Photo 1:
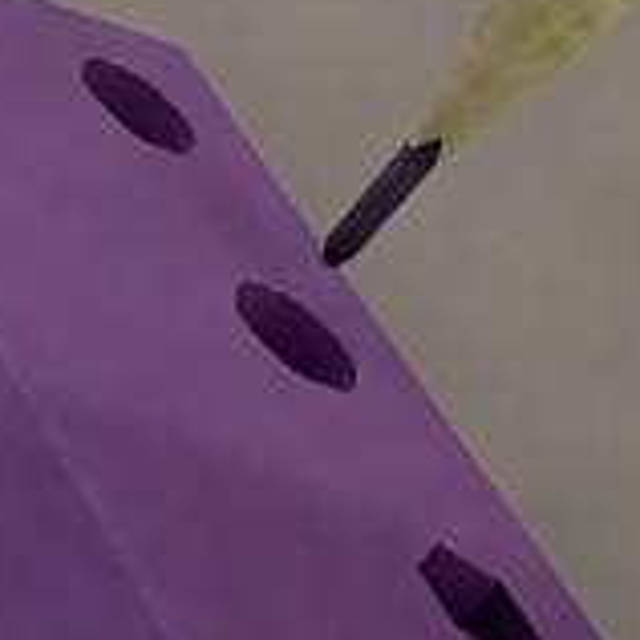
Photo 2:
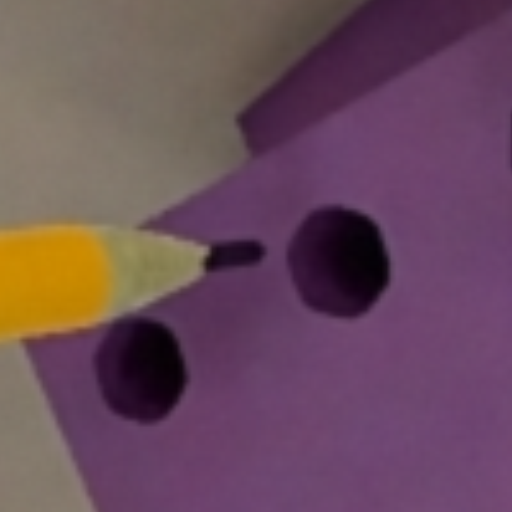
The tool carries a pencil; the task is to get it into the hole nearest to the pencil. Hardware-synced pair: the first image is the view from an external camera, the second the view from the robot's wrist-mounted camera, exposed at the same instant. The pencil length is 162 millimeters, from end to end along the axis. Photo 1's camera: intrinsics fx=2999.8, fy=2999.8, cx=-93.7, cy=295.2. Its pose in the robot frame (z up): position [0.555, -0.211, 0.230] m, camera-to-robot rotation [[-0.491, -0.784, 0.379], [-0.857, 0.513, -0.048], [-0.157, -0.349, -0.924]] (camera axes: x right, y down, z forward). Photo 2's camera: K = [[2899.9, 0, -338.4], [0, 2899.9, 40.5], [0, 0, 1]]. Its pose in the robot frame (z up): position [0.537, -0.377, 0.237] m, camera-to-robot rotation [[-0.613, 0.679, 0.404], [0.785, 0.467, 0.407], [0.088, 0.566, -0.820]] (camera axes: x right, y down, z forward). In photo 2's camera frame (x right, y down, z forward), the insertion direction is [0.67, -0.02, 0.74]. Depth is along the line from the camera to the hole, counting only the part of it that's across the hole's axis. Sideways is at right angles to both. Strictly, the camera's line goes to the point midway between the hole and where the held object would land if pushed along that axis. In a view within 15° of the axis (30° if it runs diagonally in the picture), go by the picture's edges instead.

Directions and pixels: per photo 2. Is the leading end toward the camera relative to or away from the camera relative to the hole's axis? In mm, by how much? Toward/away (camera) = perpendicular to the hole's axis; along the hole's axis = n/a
5 mm away
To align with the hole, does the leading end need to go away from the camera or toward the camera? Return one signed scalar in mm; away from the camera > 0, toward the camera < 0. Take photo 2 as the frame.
-5
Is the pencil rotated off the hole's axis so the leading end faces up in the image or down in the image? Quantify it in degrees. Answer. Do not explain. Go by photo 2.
0 deg
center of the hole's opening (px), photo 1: (296, 336)
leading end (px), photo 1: (326, 263)
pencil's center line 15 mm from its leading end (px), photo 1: (491, 72)
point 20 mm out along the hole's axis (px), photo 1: (521, 75)
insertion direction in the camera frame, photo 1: [-0.56, 0.71, 0.43]
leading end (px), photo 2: (260, 250)
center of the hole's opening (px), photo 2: (338, 262)
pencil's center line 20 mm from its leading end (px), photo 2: (119, 270)
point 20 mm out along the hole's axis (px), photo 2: (199, 282)
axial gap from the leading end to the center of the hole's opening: 3 mm
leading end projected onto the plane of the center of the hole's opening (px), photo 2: (278, 248)
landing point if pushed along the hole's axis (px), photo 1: (298, 296)
